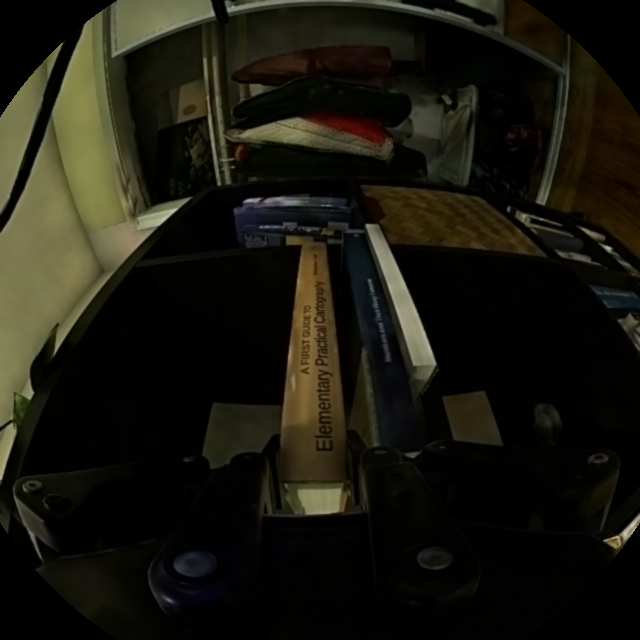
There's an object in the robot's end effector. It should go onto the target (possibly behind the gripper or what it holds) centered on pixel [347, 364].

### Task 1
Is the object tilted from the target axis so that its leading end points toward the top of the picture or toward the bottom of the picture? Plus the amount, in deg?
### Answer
1 degree up
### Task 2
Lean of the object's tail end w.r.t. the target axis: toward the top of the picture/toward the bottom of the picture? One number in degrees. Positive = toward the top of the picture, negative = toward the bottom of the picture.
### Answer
-1
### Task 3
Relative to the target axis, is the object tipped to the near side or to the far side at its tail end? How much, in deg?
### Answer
0 degrees
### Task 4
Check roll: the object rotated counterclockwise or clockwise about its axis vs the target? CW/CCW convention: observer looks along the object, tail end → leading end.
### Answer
counterclockwise
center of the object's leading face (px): (333, 378)
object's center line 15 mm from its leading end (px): (316, 379)
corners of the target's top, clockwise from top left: (342, 229), (375, 456), (348, 496), (338, 335)
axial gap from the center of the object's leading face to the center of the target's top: 16.1 mm
